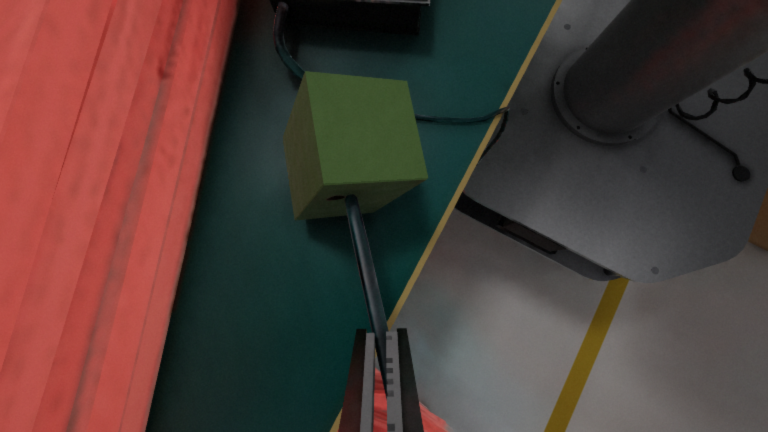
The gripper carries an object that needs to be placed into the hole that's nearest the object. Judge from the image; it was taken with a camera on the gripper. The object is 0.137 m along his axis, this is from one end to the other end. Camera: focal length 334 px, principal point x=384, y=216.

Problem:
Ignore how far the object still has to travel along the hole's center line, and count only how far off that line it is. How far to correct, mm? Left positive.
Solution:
6.2 mm

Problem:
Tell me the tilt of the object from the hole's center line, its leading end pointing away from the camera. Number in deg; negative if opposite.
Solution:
4.1

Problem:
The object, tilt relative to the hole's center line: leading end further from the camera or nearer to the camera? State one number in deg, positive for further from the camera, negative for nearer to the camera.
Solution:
4.1

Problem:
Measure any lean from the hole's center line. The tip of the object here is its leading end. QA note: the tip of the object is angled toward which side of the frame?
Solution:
Left

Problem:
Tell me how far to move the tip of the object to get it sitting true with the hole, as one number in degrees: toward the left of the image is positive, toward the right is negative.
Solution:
-2.2°
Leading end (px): x=350, y=195
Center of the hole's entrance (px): x=335, y=198
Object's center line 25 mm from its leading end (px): x=363, y=253
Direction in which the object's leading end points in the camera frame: [-0.23, -0.95, 0.23]
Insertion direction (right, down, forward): [-0.19, -0.97, 0.16]
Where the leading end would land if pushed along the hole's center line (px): x=350, y=194
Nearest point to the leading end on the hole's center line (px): x=335, y=199
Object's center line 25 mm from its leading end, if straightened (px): x=360, y=254
